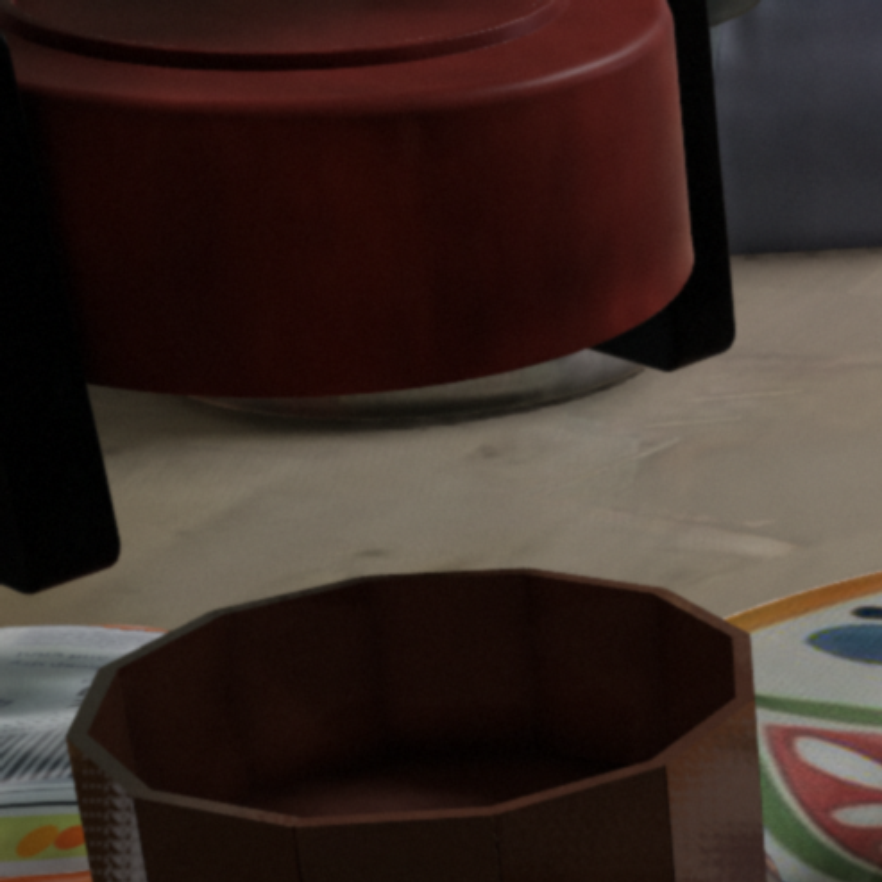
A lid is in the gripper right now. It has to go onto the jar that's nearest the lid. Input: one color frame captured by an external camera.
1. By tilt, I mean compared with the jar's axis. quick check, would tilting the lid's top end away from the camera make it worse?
no
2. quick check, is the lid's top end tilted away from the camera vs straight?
no
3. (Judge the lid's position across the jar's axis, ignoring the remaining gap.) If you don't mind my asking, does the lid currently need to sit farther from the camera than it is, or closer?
closer
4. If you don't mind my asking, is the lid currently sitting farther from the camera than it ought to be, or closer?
farther
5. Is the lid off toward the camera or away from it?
away
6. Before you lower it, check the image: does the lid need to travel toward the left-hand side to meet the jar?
No
